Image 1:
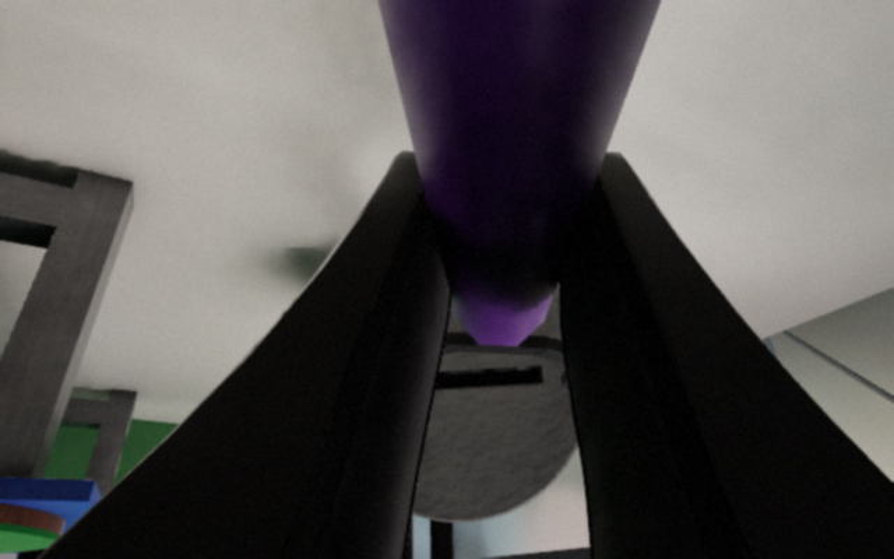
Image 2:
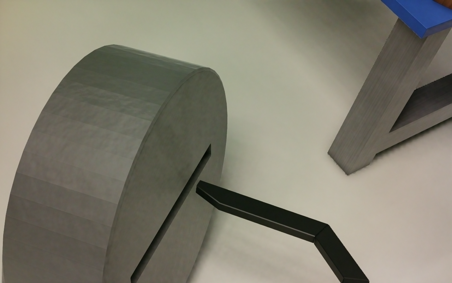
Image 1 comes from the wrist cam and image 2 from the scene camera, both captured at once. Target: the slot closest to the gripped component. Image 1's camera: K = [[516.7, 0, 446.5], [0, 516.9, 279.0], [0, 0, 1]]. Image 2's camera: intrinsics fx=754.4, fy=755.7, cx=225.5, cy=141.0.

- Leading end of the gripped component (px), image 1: [494, 381]
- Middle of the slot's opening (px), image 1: [456, 379]
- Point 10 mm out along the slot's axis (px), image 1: [455, 377]
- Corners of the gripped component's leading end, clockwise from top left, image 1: [413, 372], [578, 381], [579, 390], [413, 382]
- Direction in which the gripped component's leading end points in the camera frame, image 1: [0.08, 0.34, 0.94]
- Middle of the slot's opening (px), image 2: [174, 210]
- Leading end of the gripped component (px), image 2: [163, 240]
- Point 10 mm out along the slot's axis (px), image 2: [198, 218]
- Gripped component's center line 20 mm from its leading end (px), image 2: [213, 258]
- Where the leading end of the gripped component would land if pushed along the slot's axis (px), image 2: [155, 237]
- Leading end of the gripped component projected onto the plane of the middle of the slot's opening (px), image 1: [494, 382]
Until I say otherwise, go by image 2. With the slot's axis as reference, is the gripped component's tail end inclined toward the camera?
No
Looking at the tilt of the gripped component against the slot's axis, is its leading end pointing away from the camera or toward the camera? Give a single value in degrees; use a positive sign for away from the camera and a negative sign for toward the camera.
-3
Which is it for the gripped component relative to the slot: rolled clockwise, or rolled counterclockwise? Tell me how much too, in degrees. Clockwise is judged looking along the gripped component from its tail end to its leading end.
6° clockwise
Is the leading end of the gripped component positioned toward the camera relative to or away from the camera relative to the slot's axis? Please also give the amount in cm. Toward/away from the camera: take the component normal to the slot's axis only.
1.14 cm toward
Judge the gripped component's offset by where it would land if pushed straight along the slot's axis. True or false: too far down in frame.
True
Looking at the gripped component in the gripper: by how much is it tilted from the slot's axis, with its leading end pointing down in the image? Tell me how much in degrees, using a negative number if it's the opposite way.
-2
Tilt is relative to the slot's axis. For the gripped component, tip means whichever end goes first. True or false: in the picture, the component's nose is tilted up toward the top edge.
True
